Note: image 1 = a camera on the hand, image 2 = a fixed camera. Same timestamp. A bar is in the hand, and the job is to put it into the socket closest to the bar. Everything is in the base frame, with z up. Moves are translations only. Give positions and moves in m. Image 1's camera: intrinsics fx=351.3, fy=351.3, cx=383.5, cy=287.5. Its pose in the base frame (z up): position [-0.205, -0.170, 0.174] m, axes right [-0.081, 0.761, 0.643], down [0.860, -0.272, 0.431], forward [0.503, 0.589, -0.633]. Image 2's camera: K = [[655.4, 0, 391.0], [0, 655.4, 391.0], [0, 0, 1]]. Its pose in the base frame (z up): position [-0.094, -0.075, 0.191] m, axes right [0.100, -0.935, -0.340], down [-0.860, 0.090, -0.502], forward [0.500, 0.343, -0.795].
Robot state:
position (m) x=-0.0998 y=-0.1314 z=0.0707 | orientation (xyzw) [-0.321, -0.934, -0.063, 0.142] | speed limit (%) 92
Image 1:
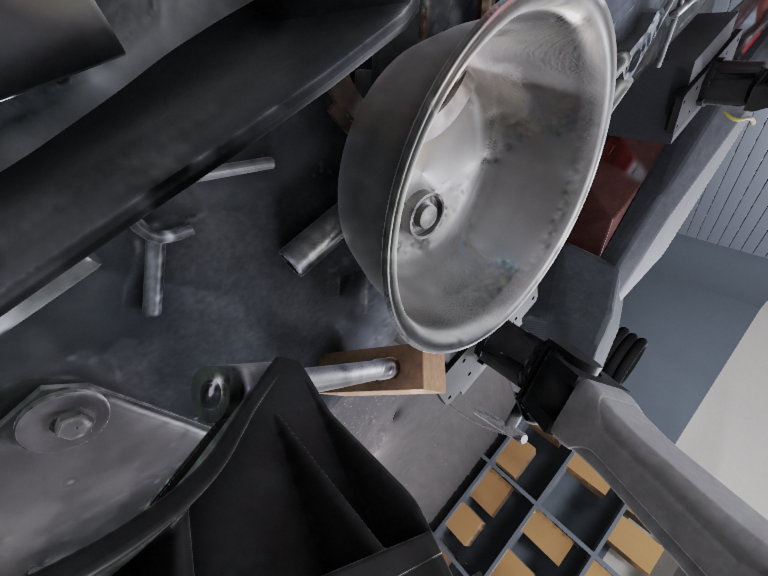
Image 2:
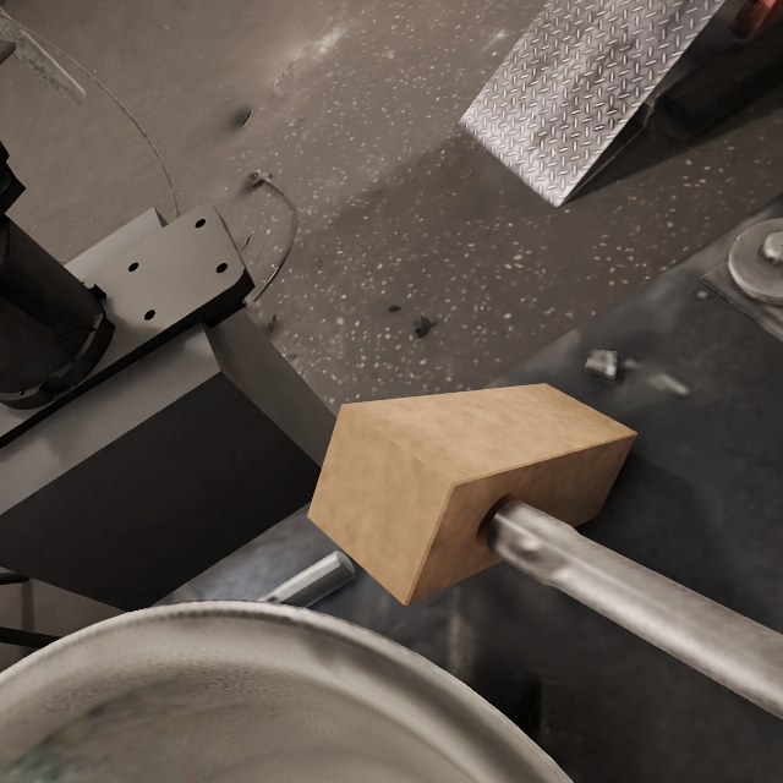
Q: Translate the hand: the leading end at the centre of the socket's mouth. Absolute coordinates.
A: x=-0.0980 y=-0.1290 z=0.0701

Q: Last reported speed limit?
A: 92%
